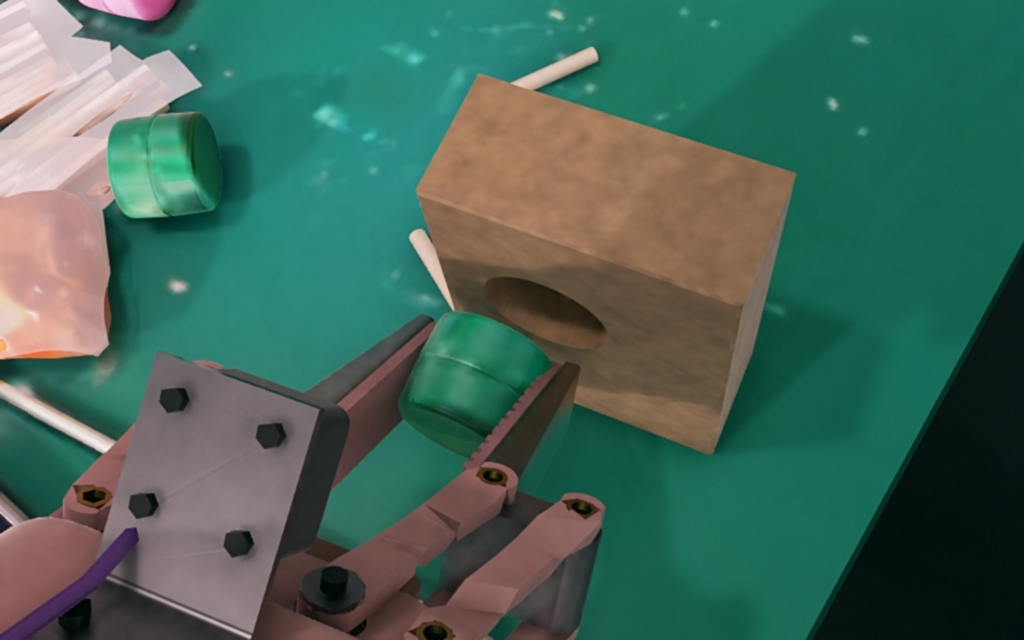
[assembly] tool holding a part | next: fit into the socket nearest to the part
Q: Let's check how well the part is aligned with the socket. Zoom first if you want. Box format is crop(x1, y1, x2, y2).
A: crop(350, 160, 680, 490)
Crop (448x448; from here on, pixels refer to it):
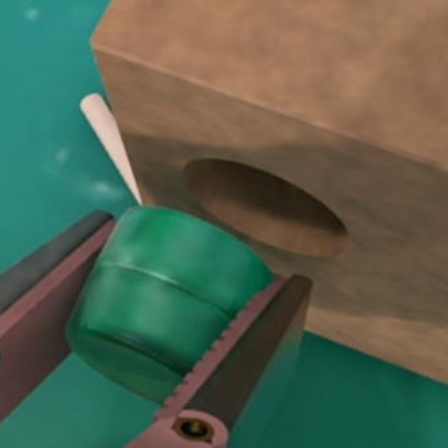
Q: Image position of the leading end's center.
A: [201, 249]
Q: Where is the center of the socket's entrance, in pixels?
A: [265, 208]
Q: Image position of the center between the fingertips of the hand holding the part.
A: [189, 294]
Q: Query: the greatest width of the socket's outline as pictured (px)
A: 184
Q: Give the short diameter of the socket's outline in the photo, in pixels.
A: 66
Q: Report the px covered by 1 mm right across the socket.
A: 5.5
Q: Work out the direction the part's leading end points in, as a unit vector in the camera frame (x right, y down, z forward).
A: [0.42, -0.84, 0.35]
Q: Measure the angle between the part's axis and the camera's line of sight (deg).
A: 71
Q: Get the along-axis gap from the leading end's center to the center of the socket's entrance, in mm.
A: 10
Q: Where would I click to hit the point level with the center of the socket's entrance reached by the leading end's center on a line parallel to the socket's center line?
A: [224, 201]
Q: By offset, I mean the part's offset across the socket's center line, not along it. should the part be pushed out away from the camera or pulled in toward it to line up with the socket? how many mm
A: pulled in toward the camera, 6 mm
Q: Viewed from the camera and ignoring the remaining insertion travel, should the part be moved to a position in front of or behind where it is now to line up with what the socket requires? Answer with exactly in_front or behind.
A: in_front
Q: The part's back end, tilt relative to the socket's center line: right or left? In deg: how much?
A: 1 degree left
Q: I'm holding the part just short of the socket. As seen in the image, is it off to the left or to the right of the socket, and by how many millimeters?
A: To the left, 7 mm
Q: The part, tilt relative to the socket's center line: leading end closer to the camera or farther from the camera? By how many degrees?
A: 0 degrees
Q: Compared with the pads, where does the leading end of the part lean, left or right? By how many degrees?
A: 3 degrees right
